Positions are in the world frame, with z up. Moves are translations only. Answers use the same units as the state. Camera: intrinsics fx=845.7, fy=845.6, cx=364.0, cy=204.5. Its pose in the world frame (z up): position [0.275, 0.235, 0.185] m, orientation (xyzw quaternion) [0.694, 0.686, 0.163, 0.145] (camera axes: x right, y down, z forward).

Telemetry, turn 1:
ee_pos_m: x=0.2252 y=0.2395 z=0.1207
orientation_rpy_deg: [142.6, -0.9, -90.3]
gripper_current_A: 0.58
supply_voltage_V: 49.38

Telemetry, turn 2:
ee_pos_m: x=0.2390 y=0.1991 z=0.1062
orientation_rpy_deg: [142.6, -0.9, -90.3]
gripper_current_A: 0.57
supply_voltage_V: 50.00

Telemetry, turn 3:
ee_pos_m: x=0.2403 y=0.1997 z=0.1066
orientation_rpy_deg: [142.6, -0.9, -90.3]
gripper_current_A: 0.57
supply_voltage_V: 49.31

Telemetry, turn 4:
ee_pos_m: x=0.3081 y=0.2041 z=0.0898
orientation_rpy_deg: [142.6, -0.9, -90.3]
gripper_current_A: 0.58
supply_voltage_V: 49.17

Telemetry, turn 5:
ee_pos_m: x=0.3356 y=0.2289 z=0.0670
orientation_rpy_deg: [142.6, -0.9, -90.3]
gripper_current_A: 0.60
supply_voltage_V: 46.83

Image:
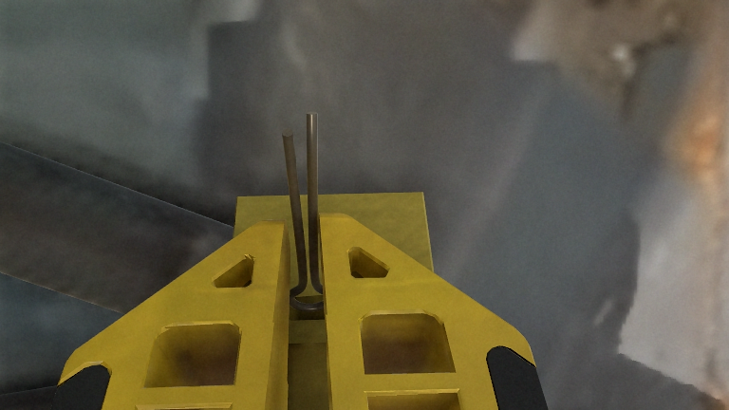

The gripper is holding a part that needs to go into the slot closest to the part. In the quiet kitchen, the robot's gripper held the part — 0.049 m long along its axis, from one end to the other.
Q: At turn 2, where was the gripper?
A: x=0.2390 y=0.1991 z=0.1062
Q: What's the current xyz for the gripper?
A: x=0.3356 y=0.2289 z=0.0670
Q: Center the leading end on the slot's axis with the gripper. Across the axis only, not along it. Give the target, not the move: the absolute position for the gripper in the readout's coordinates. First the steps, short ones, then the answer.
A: Now at x=0.3356 y=0.2289 z=0.0670
Move by x=-0.0009 y=0.0014 z=-0.0028
x: 0.3356 - 0.0009 = 0.3347
y: 0.2289 + 0.0014 = 0.2303
z: 0.0670 - 0.0028 = 0.0642
Answer: x=0.3347 y=0.2303 z=0.0642
